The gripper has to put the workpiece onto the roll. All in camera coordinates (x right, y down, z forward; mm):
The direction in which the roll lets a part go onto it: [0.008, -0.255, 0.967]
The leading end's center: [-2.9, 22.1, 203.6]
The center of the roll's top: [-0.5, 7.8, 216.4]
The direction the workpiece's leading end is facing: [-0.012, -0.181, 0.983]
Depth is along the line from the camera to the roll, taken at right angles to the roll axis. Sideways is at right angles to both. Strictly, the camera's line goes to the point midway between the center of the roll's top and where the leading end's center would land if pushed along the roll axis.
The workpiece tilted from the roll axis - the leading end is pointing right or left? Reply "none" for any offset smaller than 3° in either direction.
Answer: none

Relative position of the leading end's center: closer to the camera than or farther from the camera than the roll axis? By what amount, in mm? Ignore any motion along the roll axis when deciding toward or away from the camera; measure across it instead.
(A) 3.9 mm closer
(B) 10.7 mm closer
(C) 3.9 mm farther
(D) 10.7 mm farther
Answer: D

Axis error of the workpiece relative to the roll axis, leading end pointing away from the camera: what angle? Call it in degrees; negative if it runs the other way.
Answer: +4

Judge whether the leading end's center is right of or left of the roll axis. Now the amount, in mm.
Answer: Left, 1.7 mm
